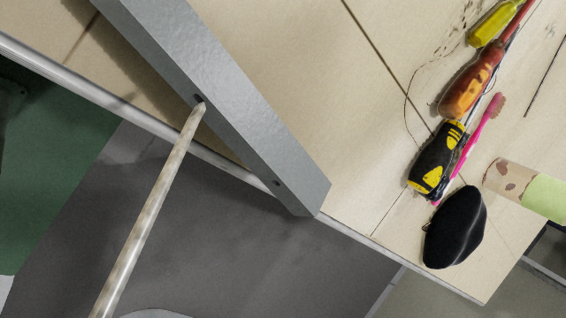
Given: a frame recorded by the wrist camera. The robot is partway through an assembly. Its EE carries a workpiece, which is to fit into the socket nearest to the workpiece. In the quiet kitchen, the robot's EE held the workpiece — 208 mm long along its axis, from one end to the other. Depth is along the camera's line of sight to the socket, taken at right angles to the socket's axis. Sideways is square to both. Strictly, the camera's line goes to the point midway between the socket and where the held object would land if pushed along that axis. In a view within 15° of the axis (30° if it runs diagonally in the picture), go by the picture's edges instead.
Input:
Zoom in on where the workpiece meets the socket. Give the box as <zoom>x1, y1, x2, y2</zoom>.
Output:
<zoom>150, 60, 250, 160</zoom>
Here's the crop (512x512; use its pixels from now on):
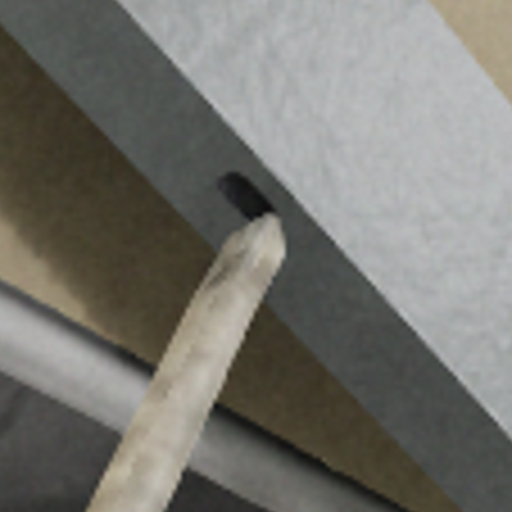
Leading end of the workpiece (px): (271,217)
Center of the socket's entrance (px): (246,198)
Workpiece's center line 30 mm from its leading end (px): (176,415)
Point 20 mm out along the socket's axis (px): (129,331)
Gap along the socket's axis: 4.6 mm
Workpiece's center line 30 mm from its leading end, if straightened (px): (84,436)
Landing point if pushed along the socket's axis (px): (297,186)
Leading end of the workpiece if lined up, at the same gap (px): (220,227)
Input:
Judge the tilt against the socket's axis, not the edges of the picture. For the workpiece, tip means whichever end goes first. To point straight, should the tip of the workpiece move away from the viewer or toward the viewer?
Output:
toward
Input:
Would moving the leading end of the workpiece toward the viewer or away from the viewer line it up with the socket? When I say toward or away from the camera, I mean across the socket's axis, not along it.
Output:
Away
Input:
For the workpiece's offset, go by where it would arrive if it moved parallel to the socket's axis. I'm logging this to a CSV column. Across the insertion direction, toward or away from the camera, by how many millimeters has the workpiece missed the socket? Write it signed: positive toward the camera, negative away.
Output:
8.7
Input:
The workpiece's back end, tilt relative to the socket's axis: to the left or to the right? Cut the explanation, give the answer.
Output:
Right
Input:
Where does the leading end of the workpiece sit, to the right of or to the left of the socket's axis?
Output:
Right
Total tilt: 24 deg
